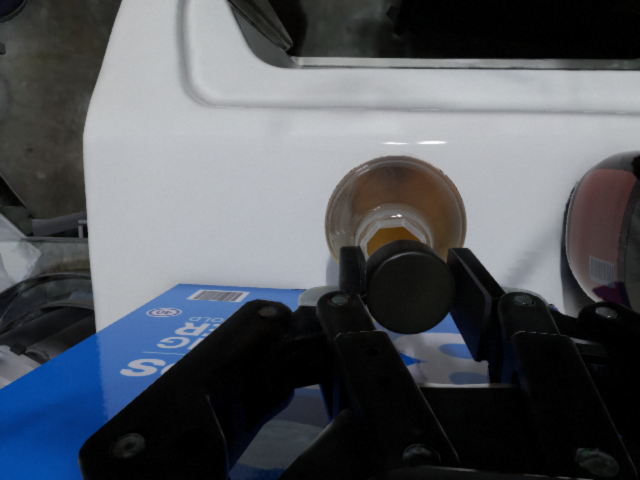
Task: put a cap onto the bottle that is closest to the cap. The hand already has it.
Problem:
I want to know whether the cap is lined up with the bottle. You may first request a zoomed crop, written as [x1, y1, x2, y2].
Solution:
[330, 180, 520, 370]
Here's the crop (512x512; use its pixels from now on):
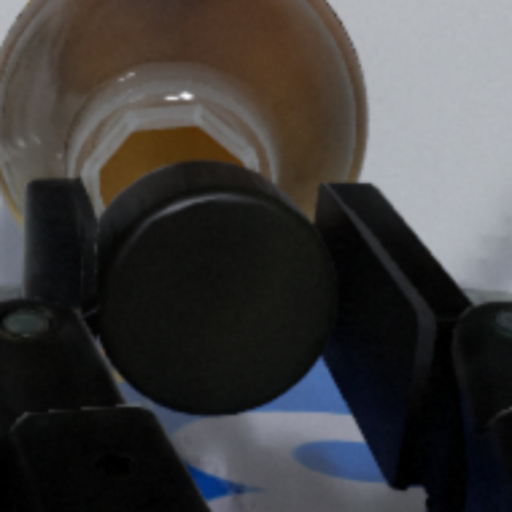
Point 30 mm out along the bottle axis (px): [170, 263]

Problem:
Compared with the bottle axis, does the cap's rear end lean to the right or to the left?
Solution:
Right
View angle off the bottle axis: 12.2°
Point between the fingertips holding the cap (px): [195, 244]
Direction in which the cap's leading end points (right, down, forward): [-0.01, -0.21, 0.98]

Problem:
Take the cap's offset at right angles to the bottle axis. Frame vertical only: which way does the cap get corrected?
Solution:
Toward the top

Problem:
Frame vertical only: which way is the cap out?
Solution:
Toward the bottom
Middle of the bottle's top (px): [172, 205]

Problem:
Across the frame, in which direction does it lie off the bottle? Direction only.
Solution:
right
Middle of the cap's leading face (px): [198, 273]
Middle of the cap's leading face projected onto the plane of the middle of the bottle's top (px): [198, 265]
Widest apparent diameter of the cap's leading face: 235 px
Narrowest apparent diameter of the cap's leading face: 220 px
